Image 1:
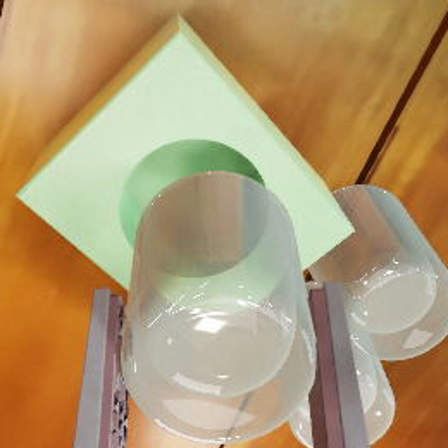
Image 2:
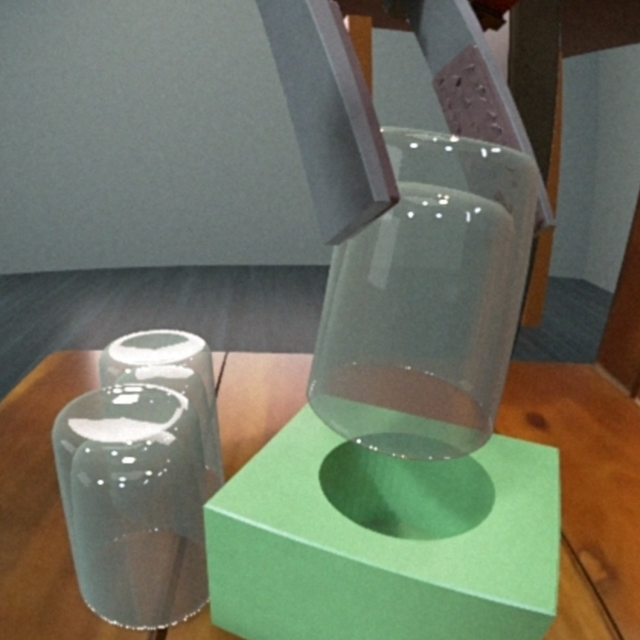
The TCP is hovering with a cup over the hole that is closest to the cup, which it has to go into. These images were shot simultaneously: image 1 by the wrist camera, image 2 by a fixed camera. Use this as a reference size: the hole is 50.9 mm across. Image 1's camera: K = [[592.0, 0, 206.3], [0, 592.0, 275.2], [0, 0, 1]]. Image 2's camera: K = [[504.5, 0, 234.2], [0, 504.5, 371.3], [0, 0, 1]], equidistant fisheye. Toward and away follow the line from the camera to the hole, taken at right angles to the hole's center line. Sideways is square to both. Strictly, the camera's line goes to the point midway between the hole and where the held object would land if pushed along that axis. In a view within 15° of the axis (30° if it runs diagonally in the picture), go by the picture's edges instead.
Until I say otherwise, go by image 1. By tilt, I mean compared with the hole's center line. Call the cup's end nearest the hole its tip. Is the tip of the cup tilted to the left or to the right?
The tip is tilted to the right.

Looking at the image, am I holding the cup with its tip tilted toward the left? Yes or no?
No

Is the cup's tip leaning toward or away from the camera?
It's leaning away from the camera.

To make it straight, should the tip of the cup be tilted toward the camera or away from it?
The tip should be tilted 4° toward the camera.

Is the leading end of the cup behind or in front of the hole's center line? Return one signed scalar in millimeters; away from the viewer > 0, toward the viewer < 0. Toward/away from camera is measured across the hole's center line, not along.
3

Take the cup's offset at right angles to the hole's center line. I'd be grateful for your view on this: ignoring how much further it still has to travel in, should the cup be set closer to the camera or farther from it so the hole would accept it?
closer

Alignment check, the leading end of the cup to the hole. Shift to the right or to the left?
Left

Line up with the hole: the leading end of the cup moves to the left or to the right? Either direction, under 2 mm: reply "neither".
Left
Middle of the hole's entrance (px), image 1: [194, 212]
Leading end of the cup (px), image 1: [215, 248]
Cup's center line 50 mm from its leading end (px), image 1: [217, 333]
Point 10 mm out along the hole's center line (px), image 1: [196, 225]
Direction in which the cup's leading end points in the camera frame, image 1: [0.00, -0.44, 0.90]
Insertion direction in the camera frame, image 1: [-0.06, -0.49, 0.87]
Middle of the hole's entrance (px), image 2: [408, 479]
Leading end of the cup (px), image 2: [400, 405]
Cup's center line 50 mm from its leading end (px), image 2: [439, 209]
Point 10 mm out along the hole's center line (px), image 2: [414, 448]
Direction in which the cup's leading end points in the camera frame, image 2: [-0.06, 0.89, 0.45]
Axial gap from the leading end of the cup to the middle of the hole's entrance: 23 mm
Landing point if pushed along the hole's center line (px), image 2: [388, 479]
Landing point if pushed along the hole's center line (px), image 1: [210, 217]

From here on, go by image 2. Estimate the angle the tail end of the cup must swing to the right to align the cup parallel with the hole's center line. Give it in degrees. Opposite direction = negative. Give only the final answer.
-5

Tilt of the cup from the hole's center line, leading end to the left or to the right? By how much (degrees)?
Left, 5 degrees
